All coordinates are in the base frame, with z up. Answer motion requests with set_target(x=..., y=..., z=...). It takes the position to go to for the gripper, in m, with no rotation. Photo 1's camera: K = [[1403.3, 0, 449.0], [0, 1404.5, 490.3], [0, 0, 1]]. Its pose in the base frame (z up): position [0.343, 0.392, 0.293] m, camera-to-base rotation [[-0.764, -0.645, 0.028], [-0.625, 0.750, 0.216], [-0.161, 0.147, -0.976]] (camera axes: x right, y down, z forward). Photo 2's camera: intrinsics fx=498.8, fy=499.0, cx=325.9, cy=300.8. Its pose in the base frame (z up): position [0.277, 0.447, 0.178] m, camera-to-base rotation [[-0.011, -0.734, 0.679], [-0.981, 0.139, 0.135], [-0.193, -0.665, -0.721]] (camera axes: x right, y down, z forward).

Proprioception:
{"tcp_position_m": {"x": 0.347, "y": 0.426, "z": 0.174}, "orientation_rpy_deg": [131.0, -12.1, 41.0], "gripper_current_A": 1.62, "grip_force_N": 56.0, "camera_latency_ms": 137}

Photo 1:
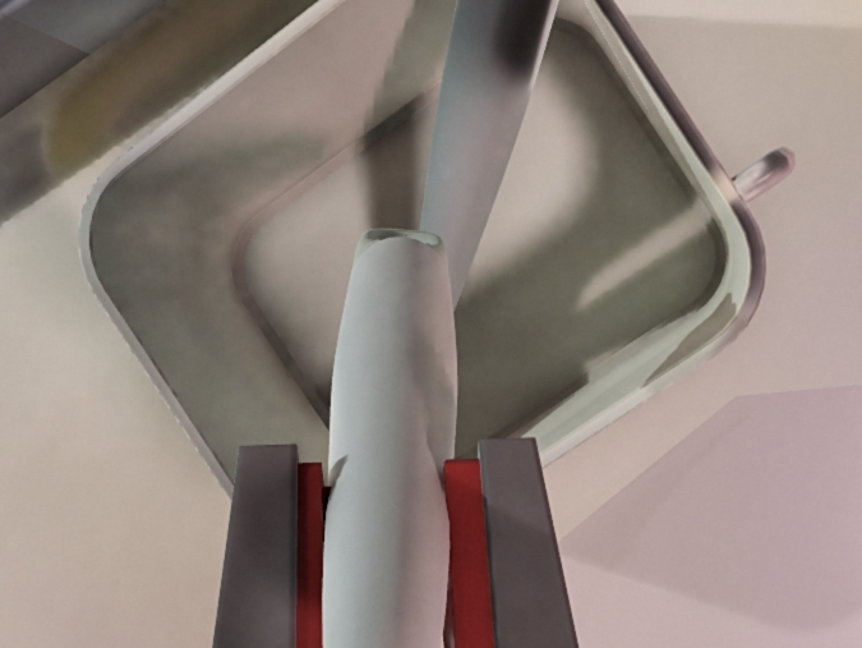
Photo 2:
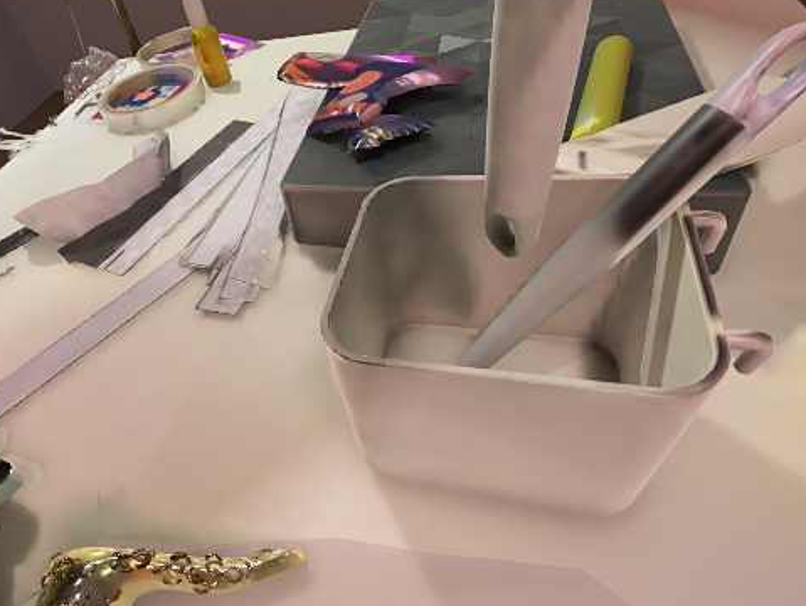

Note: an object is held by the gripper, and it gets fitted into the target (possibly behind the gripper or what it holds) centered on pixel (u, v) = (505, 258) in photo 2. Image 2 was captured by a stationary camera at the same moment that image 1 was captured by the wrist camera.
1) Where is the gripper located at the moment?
{"x": 0.347, "y": 0.426, "z": 0.174}

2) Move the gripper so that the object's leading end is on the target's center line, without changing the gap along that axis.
set_target(x=0.346, y=0.427, z=0.174)
